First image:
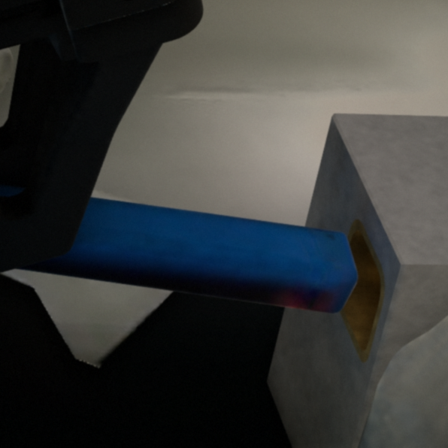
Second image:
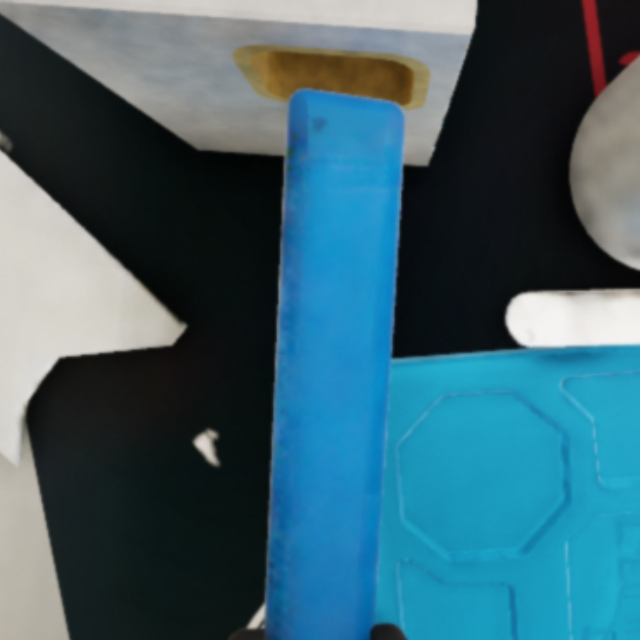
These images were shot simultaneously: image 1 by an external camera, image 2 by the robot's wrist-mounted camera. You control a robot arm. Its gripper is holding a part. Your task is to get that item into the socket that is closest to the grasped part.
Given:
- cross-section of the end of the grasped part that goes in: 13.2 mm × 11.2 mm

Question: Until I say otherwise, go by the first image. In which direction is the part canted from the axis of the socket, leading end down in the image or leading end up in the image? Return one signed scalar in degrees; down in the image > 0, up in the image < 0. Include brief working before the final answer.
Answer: Leading end at [346, 273]
50 mm back along its center line: [92, 237]
If it were straight, that would be at [79, 270]
The difference has a component of 32.8 px up in the image
At about 5.69 px/mm, that's 32.8 / 5.69 = 5.8 mm
Its rear end leans asin(5.8 / 50) = 7° that way, so its leading end points down in the image
Answer: 7

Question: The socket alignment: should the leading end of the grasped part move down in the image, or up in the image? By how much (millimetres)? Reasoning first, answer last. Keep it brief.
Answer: Leading end at [346, 273], socket at [360, 288]
Gap along the axis ≈ 4.3 mm
Pushed straight in, it lands at [368, 273]
Its miss has a component of 15.4 px up in the image
Scale that way ≈ 5.46 px/mm
Offset = 15.4 / 5.46 = 2.8 mm
Answer: down, 2.8 mm

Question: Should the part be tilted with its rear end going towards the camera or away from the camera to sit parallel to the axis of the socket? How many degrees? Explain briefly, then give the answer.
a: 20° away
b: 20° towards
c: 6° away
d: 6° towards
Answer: If it were straight, the part would be seen about 70° from end-on
It's seen about 64° from end-on
Its rear end leans 70 - 64 = 6° towards the camera, so its leading end points away from the camera
Answer: c

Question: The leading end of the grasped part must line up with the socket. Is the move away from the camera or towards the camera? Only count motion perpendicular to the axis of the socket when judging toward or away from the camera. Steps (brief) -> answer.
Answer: The first image: leading end at [346, 273], socket at [360, 288]
The second image: leading end at [346, 106], socket at [335, 81]
Let g be the gap along the axis, d the offset away from the first image's camera, and s the offset downward in the first image
s ≈ -2.8 mm
In the first image it looks 2.5 mm out along the axis: 0.94 g + 0.34 d = 2.5
In the second image it looks 1.4 mm across the axis (right is positive): -0.73 d + 0.68 s = 1.4
Solving: g = 4.3 mm, d = -4.5 mm
Answer: away

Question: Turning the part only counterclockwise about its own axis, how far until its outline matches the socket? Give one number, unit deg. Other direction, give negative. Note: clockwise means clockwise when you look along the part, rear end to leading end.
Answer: 7

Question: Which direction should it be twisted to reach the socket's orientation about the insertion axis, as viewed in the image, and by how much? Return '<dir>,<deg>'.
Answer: counterclockwise,7
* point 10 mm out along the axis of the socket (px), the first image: [308, 288]
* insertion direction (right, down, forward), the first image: [0.95, 0.02, 0.31]
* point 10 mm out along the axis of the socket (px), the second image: [330, 164]
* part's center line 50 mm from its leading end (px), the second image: [322, 547]
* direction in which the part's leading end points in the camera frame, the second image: [0.05, -1.00, 0.05]
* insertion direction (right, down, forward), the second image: [0.07, -0.99, -0.11]
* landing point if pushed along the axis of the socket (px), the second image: [348, 68]

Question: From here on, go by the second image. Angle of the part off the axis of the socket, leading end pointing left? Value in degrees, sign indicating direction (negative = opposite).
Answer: 0

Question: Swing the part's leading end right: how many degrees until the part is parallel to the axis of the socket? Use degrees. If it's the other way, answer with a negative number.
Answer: 0
